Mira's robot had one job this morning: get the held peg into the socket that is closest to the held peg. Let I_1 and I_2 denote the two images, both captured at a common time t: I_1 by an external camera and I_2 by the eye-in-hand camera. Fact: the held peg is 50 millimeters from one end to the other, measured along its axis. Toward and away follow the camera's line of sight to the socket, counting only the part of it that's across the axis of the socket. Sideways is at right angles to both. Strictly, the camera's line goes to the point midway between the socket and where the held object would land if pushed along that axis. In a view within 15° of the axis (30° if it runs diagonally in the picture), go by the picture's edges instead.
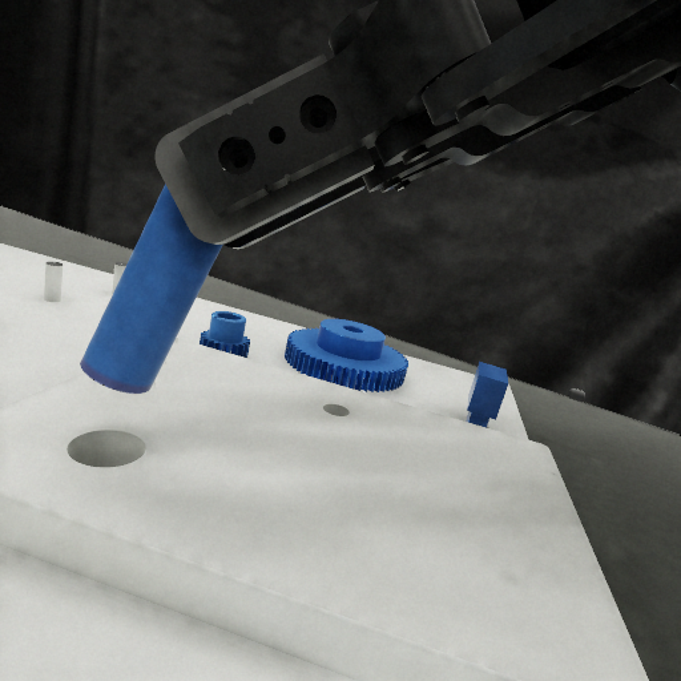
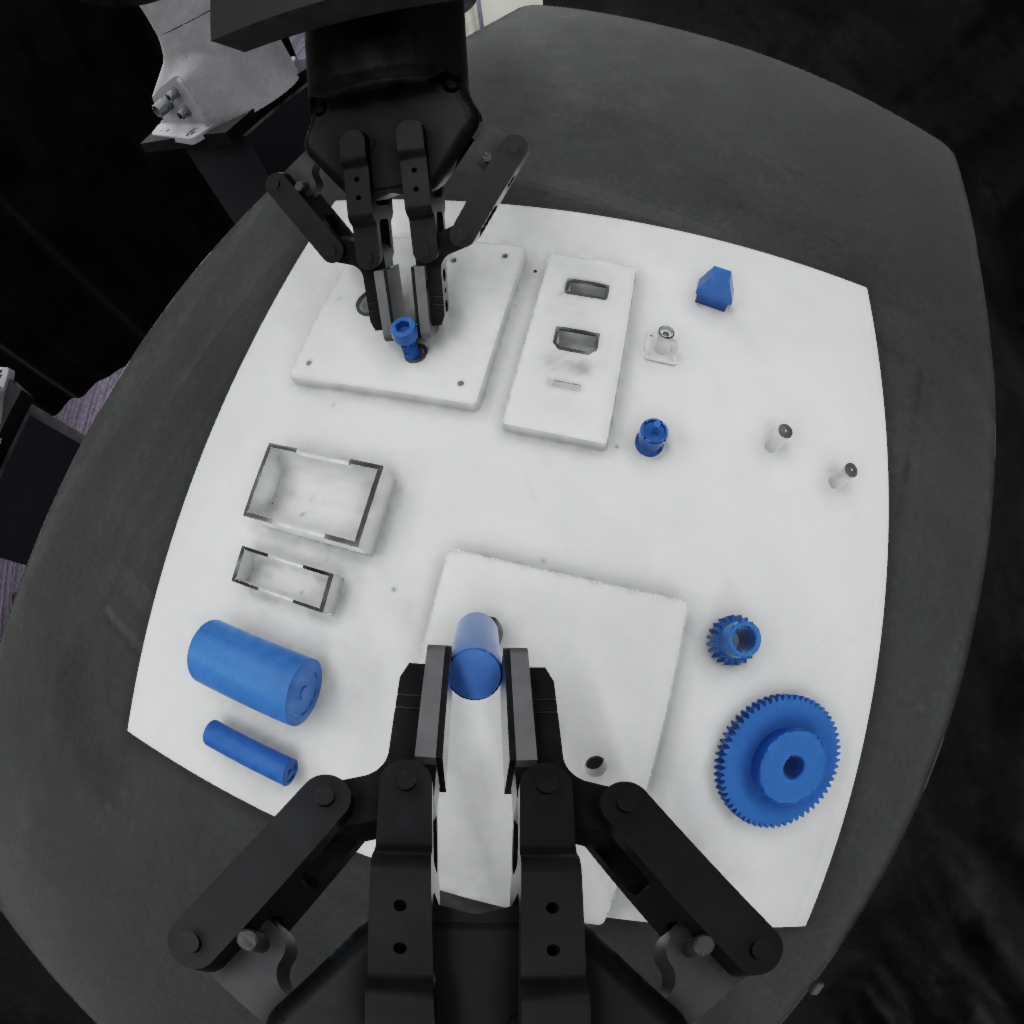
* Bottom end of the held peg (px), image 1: [115, 376]
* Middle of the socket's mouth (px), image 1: [107, 447]
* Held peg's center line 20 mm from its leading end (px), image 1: [153, 300]
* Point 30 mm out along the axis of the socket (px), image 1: [119, 328]
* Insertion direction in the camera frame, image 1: [-0.22, 0.94, 0.28]
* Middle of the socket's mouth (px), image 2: [482, 633]
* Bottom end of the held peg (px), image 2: [476, 632]
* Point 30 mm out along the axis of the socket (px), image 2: [471, 630]
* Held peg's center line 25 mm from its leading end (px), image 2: [476, 650]
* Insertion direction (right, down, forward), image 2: [0.08, 0.27, 0.96]
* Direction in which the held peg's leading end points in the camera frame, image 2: [-0.06, -0.01, 1.00]
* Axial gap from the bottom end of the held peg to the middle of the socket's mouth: 18 mm
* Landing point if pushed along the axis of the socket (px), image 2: [483, 634]
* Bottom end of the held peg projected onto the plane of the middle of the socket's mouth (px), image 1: [108, 446]
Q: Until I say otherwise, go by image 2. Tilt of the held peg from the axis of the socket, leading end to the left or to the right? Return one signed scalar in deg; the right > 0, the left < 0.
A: -8
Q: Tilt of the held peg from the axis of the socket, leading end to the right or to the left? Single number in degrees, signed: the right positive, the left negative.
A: -8
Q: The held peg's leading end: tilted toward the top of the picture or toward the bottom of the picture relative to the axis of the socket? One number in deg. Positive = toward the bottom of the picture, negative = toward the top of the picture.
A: -16
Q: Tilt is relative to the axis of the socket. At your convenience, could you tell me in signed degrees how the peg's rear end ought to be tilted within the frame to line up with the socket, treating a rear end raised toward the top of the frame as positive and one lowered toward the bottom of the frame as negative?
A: +16°
